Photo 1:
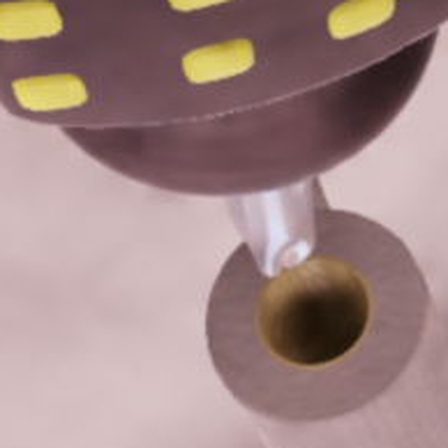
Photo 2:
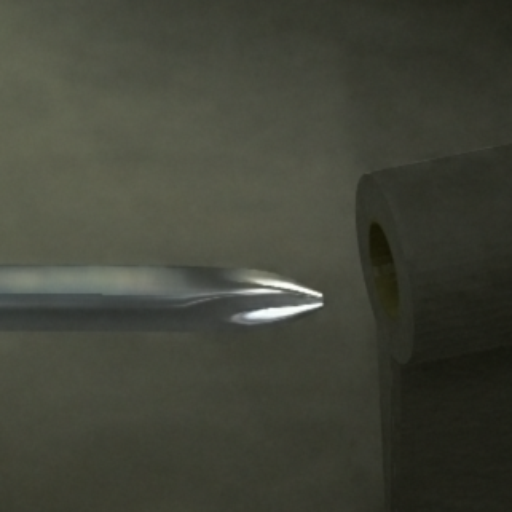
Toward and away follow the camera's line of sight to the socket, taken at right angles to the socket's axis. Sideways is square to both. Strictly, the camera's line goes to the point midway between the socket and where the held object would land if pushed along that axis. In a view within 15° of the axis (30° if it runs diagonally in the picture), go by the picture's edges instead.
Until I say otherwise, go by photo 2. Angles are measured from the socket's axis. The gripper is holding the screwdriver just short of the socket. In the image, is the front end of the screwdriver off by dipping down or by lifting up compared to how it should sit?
down

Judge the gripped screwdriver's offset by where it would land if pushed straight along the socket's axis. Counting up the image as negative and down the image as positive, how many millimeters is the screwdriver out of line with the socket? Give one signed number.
+1.7 mm

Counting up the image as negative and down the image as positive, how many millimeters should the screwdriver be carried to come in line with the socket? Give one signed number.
-1.7 mm
